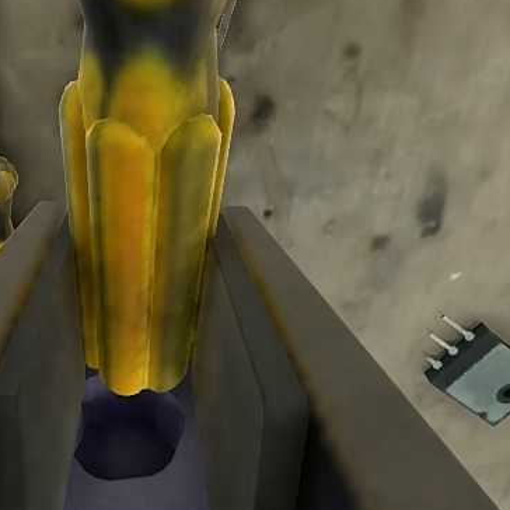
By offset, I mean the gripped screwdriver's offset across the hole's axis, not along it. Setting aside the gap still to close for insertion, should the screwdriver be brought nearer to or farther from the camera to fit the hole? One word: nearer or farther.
nearer

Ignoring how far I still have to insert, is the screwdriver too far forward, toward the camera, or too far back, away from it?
It's too far back.

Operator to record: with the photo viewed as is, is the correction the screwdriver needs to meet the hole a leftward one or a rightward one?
Leftward
